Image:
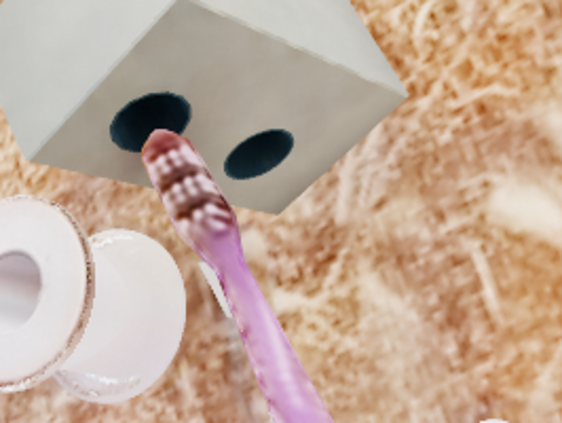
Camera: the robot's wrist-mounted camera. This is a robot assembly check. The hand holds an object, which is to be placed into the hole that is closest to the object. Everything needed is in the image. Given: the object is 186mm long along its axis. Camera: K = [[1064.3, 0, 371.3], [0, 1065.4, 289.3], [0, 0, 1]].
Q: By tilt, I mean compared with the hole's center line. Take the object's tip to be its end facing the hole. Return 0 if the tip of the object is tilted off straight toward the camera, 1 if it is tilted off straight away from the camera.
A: 1
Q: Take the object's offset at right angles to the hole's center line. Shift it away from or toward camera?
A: Toward
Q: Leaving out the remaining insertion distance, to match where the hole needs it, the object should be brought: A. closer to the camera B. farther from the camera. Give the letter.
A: A
